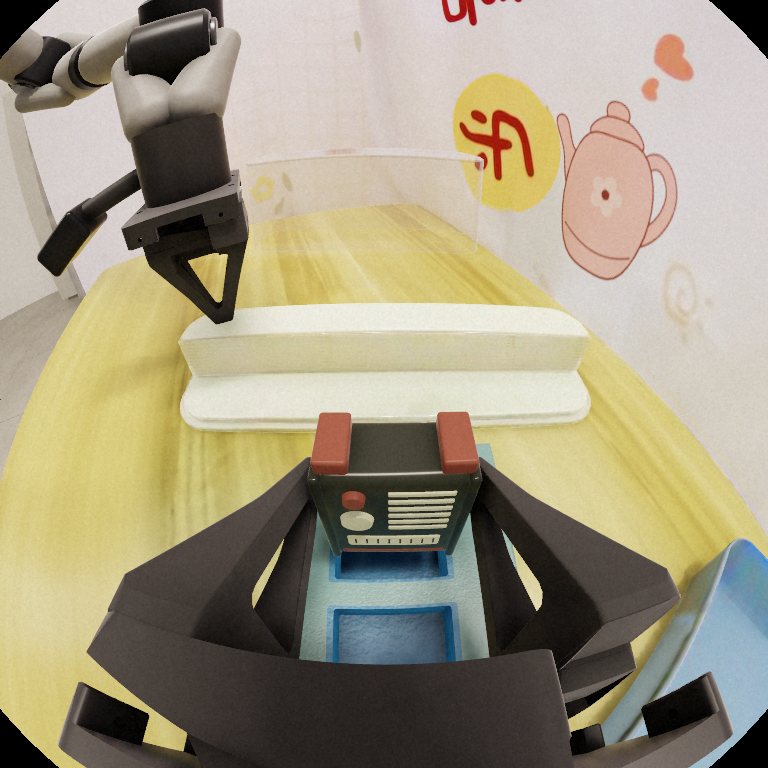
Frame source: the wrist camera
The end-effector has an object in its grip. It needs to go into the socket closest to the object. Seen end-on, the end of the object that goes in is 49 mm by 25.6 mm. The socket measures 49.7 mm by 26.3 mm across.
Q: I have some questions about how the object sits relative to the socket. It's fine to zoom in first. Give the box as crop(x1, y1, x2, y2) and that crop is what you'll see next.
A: crop(260, 420, 480, 640)
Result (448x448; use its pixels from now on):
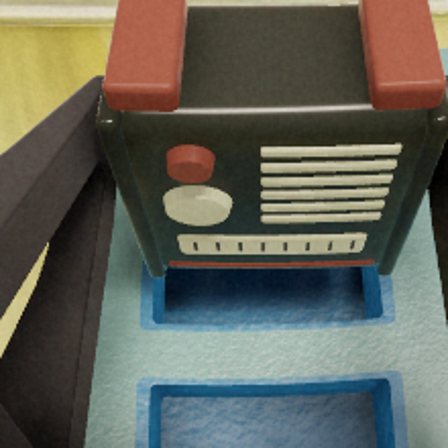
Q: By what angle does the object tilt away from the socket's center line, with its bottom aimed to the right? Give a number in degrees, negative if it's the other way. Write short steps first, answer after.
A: Bottom at (270, 227)
50 mm back along its center line: (273, 91)
If it were straight, that would be at (280, 110)
The difference has a component of 8.3 px to the left
At about 6.6 px/mm, that's 8.3 / 6.6 = 1.3 mm
Its top leans asin(1.3 / 50) = 1° that way, so its bottom points to the right
Final answer: 1
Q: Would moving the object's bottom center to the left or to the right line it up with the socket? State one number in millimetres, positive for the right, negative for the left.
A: -0.1
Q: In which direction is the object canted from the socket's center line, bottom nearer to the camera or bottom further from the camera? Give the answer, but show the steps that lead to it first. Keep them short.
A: Bottom at (270, 227)
50 mm back along its center line: (273, 91)
If it were straight, that would be at (280, 110)
The difference has a component of 19.3 px further from the camera
At about 5.59 px/mm, that's 19.3 / 5.59 = 3.5 mm
Its top leans asin(3.5 / 50) = 4° that way, so its bottom points nearer to the camera
Final answer: nearer
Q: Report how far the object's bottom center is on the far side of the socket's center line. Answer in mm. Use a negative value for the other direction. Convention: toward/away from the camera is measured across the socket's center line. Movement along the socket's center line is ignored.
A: 5.4
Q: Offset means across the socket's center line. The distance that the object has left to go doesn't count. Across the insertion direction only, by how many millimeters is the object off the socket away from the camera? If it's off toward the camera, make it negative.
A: +5.4 mm
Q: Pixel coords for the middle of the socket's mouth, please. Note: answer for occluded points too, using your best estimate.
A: (266, 268)
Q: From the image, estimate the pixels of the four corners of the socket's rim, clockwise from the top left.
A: (156, 215), (372, 210), (383, 318), (152, 324)
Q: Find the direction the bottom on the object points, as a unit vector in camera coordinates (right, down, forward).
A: [0.01, 0.76, 0.65]
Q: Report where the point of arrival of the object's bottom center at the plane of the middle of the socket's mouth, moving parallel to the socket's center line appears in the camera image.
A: (269, 246)
